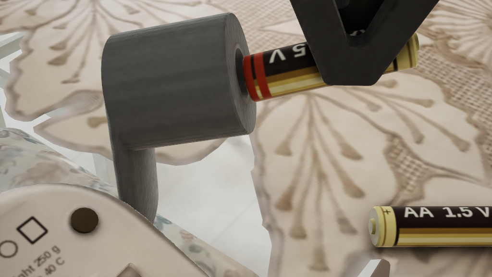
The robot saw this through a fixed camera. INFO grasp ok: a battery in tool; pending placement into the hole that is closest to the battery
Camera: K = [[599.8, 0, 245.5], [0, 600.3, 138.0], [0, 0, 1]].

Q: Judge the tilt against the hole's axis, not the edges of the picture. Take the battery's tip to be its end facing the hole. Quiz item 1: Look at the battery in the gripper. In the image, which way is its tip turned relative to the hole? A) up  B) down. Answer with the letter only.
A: B
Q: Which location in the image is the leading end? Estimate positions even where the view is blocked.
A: [247, 79]
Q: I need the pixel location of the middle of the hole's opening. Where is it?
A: [242, 73]
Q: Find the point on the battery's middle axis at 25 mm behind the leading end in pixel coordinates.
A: [330, 61]
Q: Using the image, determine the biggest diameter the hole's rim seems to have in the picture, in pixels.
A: 51 px
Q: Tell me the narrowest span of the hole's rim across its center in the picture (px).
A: 10 px
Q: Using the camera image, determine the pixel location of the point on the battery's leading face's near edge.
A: [243, 80]
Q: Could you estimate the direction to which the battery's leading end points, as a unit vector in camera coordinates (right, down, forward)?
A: [-0.96, 0.20, 0.21]
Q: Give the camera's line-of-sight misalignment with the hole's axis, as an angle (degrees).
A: 78°
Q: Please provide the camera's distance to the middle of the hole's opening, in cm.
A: 18.1 cm
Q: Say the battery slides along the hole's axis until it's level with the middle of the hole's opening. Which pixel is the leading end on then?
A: [243, 80]
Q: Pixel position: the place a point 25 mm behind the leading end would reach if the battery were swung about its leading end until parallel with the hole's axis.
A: [331, 66]
